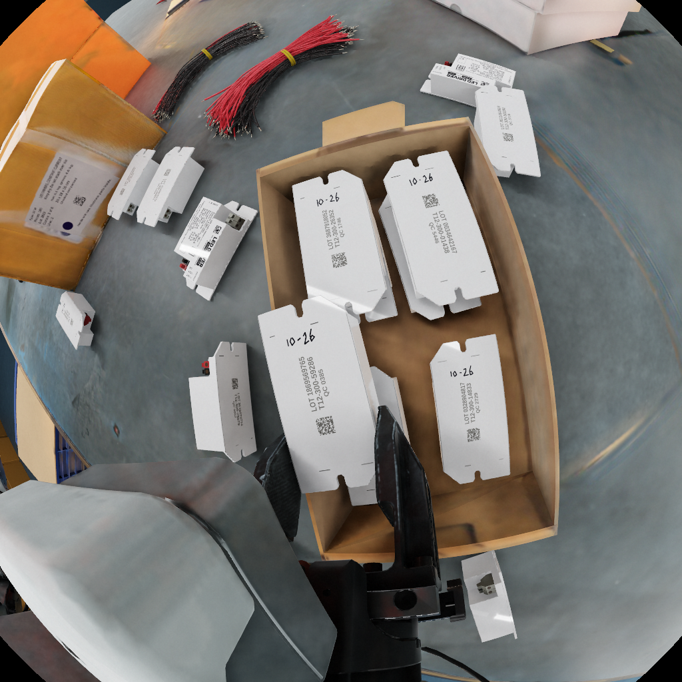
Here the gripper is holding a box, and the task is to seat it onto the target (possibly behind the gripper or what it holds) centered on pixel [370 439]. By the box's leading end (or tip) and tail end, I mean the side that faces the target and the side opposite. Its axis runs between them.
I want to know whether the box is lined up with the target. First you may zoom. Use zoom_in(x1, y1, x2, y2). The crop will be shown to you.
zoom_in(110, 170, 520, 580)
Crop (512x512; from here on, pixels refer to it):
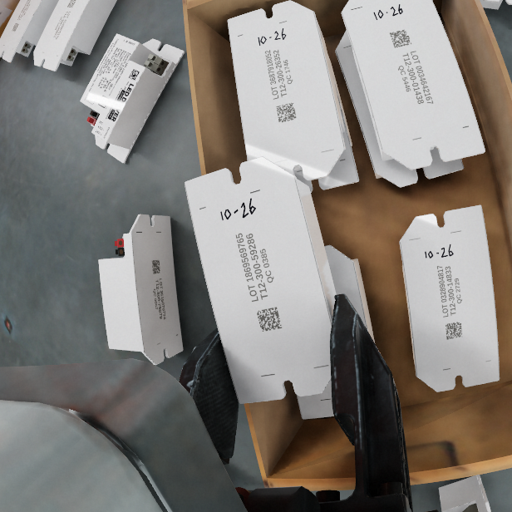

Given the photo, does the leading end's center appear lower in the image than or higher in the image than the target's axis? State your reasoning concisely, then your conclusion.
Leading end at [280, 275], target at [325, 336]
Gap along the axis ≈ 25.8 mm
Pushed straight on, it lands at [295, 269]
Its miss has a component of 66.4 px up in the image
Scale that way ≈ 2.12 px/mm
Offset = 66.4 / 2.12 = 31.3 mm
So: higher

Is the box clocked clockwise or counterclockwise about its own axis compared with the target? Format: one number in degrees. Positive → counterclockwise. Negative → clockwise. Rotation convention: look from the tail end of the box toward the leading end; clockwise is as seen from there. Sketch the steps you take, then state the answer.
Across its leading end, its midline runs from [262, 199] to [299, 350]
Matched to the target, that would run from [264, 198] to [297, 351]
So it's rolled about 2° counterclockwise
So: 2
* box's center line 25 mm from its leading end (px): [261, 283]
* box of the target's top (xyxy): [268, 245, 378, 419]
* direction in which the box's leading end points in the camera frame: [0.24, 0.05, 0.97]
